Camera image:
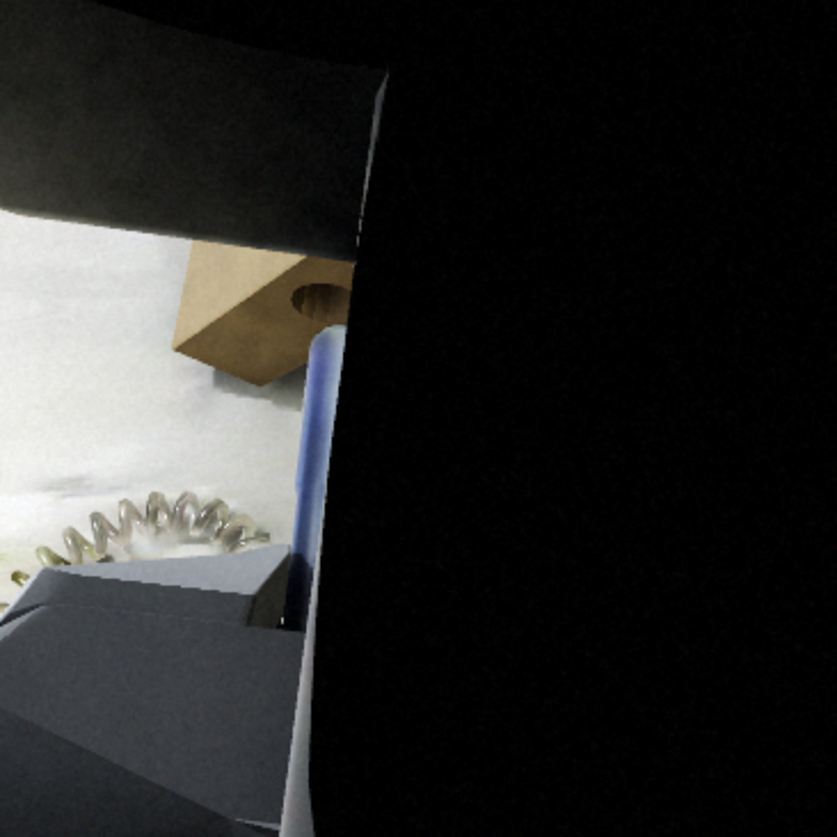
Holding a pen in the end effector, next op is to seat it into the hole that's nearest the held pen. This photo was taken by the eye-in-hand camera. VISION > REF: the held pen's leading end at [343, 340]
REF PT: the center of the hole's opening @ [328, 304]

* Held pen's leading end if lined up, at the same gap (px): [323, 340]

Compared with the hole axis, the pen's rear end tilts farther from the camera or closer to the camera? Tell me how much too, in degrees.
Closer, 6.8°

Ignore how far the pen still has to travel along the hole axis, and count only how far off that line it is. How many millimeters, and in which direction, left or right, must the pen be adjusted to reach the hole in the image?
4 mm, left

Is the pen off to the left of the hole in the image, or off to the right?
It's off to the right.
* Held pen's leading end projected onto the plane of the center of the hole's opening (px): [348, 303]
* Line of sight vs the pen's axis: 53.8°
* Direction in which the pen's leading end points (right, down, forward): [0.08, -0.89, 0.45]

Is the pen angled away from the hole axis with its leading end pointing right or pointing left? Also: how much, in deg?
Left, 1.4°
